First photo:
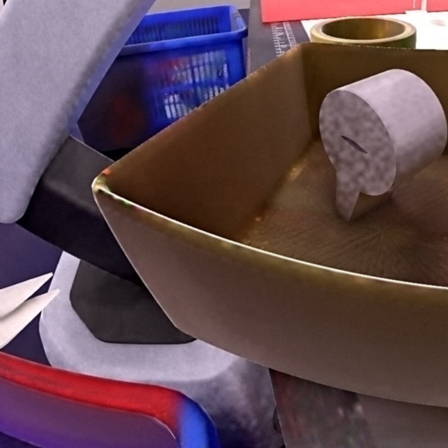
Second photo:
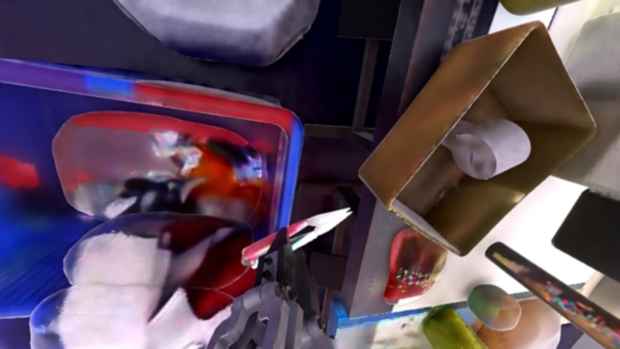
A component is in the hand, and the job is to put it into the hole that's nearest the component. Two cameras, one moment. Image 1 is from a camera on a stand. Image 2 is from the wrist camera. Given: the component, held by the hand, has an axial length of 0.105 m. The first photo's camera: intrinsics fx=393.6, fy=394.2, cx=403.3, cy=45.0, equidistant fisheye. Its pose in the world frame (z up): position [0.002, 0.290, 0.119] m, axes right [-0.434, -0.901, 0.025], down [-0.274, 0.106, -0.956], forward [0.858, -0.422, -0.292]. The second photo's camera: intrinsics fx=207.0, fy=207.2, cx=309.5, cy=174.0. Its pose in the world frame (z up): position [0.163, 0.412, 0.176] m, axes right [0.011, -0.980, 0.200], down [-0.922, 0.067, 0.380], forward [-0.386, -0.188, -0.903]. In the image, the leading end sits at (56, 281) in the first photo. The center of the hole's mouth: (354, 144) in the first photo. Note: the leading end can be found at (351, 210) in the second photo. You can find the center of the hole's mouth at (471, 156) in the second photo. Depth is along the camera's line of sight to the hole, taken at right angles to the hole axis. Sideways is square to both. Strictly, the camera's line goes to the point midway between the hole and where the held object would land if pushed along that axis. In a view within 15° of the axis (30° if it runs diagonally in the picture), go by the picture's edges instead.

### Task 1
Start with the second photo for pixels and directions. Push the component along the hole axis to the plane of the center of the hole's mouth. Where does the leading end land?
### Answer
(467, 155)
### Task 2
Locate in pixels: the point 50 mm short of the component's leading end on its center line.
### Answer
(297, 236)
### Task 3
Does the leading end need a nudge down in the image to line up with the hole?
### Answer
yes
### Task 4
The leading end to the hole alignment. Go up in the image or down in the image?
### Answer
down
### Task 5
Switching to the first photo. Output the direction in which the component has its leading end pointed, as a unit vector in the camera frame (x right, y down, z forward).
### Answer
[0.56, -0.35, 0.75]
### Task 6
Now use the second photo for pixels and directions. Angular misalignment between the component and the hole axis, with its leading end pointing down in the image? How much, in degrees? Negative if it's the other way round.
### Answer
0
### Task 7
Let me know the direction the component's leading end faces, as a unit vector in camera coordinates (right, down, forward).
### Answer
[0.87, -0.46, -0.15]
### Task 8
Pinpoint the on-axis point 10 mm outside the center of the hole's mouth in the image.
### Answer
(460, 162)
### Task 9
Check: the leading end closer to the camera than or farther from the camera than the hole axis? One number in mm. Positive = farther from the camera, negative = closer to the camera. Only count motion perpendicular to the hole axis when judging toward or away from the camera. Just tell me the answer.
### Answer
2.5
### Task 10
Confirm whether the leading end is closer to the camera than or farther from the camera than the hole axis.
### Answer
farther
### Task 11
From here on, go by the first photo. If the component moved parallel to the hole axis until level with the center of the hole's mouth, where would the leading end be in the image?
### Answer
(353, 152)
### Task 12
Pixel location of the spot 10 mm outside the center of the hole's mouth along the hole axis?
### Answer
(331, 155)
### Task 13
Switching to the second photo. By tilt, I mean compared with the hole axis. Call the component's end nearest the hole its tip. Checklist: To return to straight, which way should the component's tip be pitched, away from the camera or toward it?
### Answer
The tip should be pitched 10° away from the camera.
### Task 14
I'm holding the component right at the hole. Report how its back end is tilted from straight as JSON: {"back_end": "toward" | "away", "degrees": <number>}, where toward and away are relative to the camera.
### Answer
{"back_end": "away", "degrees": 10}
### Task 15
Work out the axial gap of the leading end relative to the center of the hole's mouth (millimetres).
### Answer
105.3 mm
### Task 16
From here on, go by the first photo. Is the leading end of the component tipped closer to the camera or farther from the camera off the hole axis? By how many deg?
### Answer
0°
